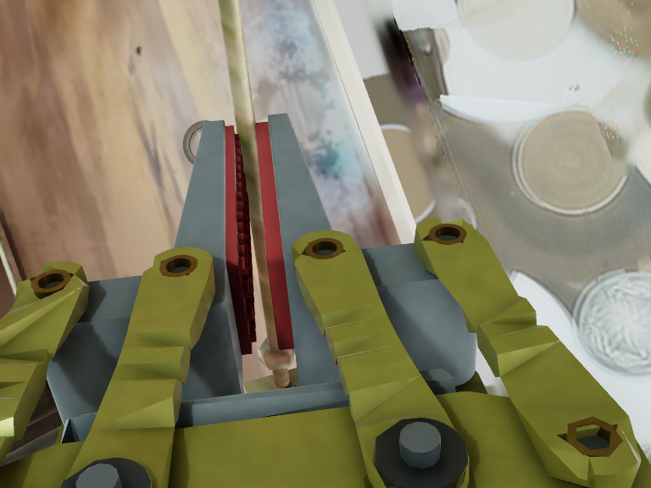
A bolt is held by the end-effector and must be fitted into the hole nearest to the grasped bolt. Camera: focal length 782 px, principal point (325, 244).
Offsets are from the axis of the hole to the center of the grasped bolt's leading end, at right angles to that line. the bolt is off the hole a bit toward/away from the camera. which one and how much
away, 3 mm

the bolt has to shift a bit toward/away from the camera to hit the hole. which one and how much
toward, 3 mm

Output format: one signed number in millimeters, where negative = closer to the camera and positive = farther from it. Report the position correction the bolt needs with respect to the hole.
-3

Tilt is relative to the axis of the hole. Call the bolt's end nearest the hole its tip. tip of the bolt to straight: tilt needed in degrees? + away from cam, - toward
-6°

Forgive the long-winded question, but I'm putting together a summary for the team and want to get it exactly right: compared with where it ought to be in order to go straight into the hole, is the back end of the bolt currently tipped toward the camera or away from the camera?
Toward
